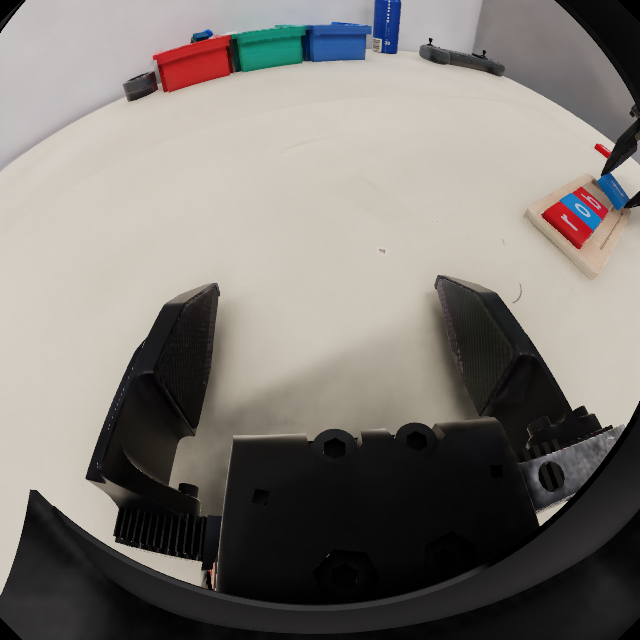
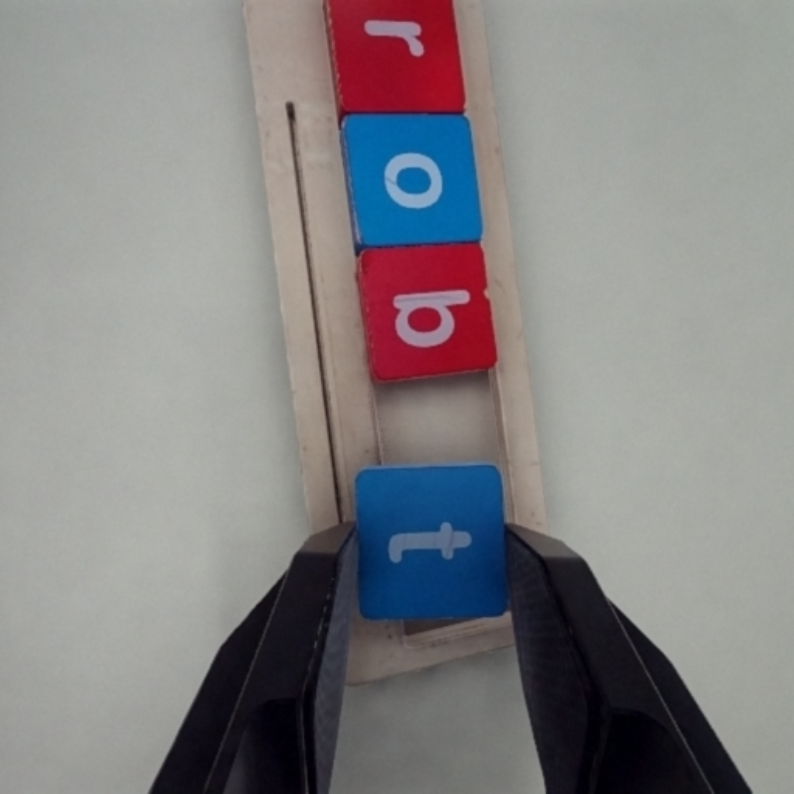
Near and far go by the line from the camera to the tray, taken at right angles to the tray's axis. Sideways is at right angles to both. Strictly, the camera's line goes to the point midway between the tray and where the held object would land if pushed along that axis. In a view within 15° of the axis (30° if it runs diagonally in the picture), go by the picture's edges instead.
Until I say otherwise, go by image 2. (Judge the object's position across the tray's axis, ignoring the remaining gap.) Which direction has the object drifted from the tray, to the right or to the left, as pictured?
It has drifted to the left.
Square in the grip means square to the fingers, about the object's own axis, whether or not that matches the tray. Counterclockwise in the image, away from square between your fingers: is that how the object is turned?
Yes
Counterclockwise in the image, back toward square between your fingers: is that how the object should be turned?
No
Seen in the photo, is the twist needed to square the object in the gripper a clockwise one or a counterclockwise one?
It's a clockwise twist.
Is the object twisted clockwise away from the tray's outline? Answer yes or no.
Yes
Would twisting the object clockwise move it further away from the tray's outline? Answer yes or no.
Yes
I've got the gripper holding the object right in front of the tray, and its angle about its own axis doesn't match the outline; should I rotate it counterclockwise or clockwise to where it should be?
Rotate it 5.4° counterclockwise.
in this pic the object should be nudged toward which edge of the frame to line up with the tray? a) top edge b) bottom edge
a
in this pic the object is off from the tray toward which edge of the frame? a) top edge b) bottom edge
b
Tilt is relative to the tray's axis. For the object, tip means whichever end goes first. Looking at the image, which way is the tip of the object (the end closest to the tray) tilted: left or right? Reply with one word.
right
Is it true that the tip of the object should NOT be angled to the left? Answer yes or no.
no
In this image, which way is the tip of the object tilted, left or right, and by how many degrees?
Right, 13.8 degrees
